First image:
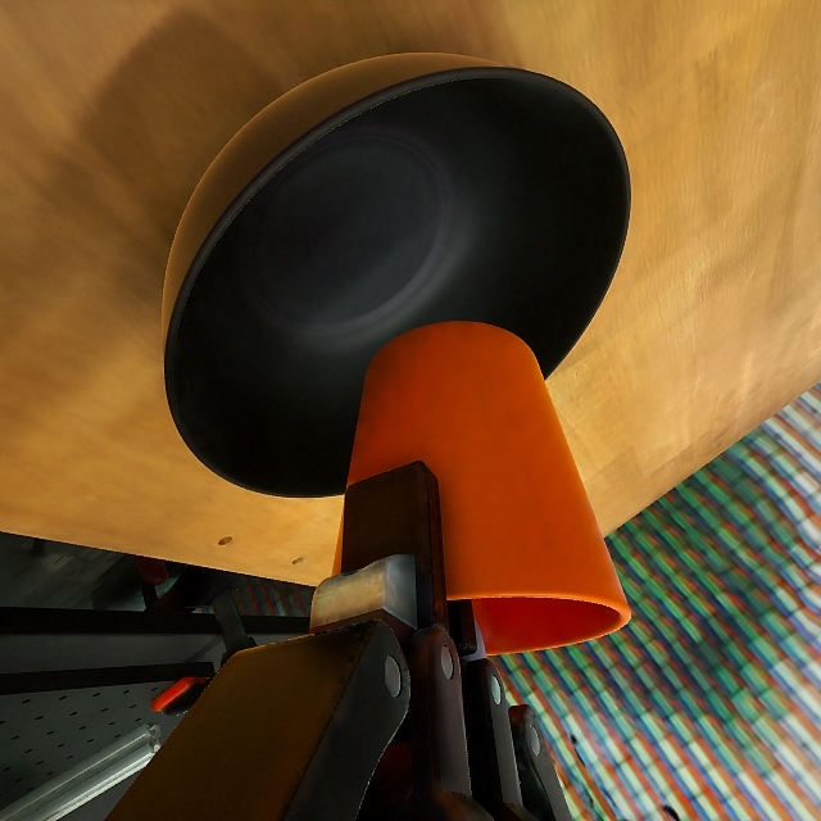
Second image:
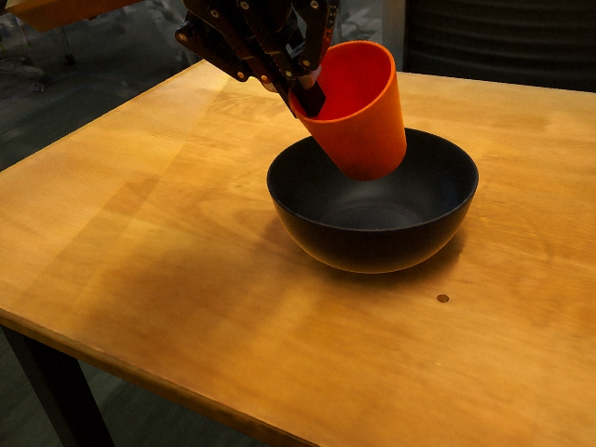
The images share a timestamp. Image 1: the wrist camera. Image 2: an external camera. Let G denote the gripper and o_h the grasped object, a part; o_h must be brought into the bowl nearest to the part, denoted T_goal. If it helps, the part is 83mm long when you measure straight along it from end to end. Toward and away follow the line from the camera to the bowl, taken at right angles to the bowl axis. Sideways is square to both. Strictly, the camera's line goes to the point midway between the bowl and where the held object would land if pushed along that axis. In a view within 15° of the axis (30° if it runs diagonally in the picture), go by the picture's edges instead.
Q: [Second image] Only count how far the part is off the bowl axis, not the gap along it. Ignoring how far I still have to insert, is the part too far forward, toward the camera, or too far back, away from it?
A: It's too far forward.
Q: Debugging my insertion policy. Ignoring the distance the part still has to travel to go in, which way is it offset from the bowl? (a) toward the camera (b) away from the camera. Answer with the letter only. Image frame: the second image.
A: a
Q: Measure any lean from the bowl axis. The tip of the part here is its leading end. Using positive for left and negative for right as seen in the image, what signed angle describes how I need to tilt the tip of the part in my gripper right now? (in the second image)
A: 16.1°
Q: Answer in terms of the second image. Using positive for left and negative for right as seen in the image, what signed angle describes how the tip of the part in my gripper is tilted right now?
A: -16.1°
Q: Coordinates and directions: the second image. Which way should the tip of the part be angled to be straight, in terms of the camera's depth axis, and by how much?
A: Toward the camera, 21.5°
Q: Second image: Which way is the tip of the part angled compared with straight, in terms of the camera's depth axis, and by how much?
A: Away from the camera, 21.5°
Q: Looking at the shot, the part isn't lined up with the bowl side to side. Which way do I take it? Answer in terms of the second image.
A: Left
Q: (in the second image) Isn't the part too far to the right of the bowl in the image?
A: Yes
